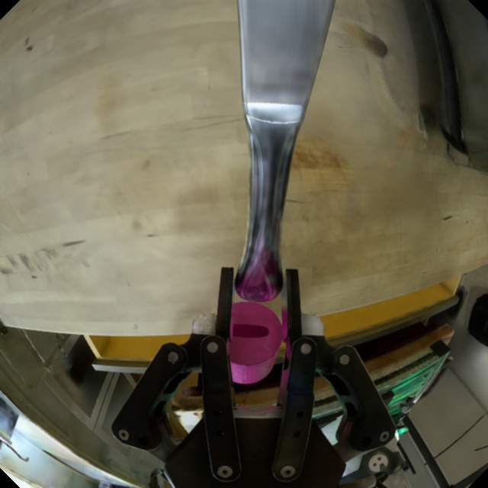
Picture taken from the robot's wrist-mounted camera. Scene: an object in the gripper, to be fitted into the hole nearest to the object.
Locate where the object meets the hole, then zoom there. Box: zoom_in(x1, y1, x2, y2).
zoom_in(120, 120, 400, 400)
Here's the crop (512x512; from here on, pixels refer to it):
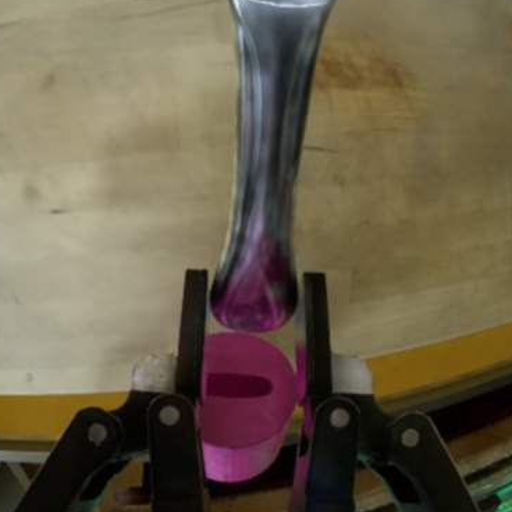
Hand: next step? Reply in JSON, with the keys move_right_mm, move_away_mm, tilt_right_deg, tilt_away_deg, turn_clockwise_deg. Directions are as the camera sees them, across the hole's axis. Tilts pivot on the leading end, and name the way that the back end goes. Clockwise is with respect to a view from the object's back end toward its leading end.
{"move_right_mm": -5.7, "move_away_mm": -13.4, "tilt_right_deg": 0, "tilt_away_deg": 14, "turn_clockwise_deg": 0}
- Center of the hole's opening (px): (231, 385)
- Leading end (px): (250, 327)
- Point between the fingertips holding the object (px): (253, 284)
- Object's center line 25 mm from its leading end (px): (253, 299)
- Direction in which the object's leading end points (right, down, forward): [0.01, 0.56, 0.83]
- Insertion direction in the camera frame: [-0.01, 0.75, 0.66]
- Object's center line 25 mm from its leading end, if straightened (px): (254, 283)
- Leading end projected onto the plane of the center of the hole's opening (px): (247, 357)
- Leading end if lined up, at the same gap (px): (232, 358)
